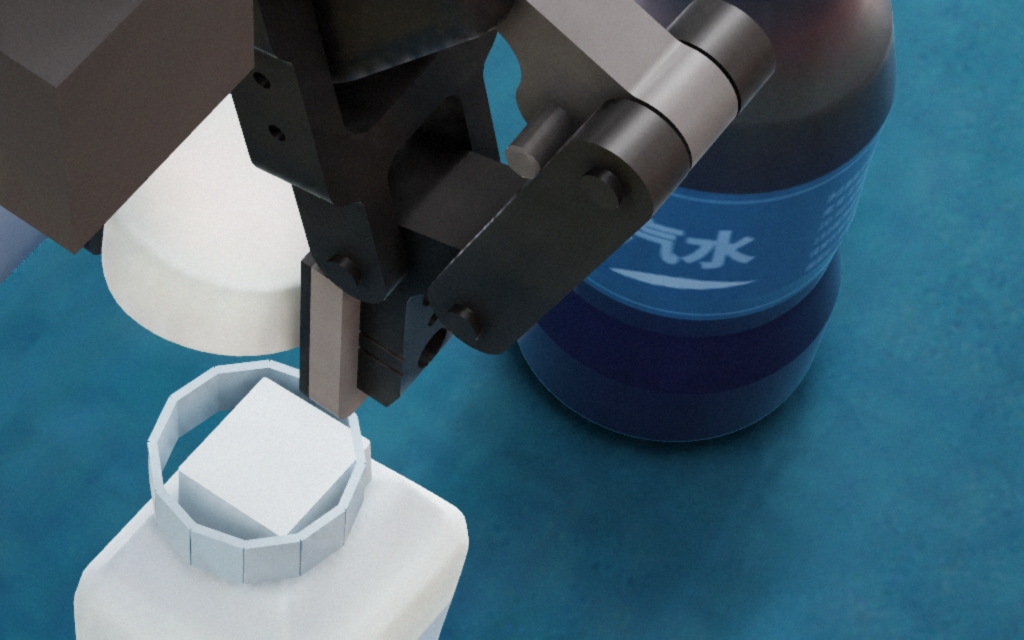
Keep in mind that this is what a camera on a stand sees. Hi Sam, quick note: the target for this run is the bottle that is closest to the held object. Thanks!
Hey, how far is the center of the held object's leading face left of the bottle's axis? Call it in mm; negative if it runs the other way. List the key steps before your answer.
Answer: Leading end at [234, 258], bottle at [258, 452]
Gap along the axis ≈ 44.5 mm
Pushed straight on, it lands at [234, 423]
Its miss has a component of 24.3 px left
Scale that way ≈ 6.8 px/mm
Offset = 24.3 / 6.8 = 3.6 mm
Final answer: 3.6
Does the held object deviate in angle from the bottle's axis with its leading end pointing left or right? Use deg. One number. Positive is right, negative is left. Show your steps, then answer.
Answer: Leading end at [234, 258]
10 mm back along its center line: [242, 210]
If it were straight, that would be at [234, 217]
The difference has a component of 8.3 px right
At about 7.48 px/mm, that's 8.3 / 7.48 = 1.1 mm
Its back end leans asin(1.1 / 10) = 6° that way, so its leading end points left
Final answer: -6
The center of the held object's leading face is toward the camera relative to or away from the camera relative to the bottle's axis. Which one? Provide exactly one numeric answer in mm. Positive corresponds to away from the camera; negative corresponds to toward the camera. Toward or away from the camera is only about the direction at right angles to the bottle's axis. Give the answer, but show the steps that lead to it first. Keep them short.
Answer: Leading end at [234, 258], bottle at [258, 452]
Gap along the axis ≈ 44.5 mm
Pushed straight on, it lands at [234, 423]
Its miss has a component of 29.1 px away from the camera
Scale that way ≈ 5.87 px/mm
Offset = 29.1 / 5.87 = 5.0 mm
Final answer: 5.0
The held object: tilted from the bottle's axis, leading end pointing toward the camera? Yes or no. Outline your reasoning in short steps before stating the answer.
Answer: If it were straight, the held object would be seen about 33° from end-on
It's seen about 40° from end-on
Its back end leans 40 - 33 = 7° away from the camera, so its leading end points toward the camera
Final answer: Yes
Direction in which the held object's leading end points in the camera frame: [-0.18, 0.63, 0.76]
